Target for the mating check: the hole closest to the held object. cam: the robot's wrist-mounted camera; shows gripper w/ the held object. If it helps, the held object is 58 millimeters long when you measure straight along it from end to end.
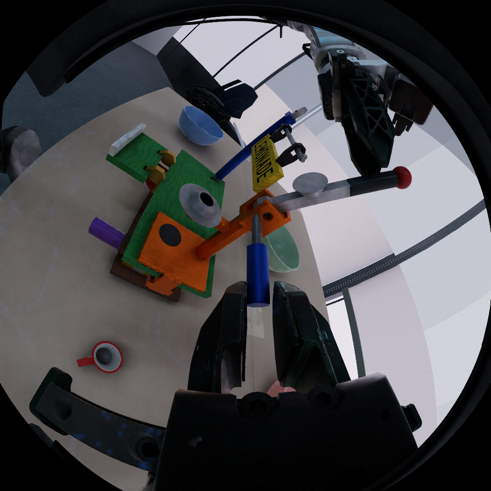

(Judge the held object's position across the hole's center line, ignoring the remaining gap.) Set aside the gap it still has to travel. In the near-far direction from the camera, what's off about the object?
It's too near the camera.
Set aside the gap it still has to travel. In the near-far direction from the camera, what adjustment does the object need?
Move it farther from the camera.
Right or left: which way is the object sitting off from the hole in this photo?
left
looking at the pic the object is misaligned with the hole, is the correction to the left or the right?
to the right
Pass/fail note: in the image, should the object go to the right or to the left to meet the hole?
To the right
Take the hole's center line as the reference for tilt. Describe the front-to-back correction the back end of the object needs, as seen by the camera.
Leaning toward the camera
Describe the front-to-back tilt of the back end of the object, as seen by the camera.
Leaning away from the camera
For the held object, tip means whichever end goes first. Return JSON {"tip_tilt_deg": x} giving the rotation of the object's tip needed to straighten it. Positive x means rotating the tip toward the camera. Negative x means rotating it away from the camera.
{"tip_tilt_deg": -10}
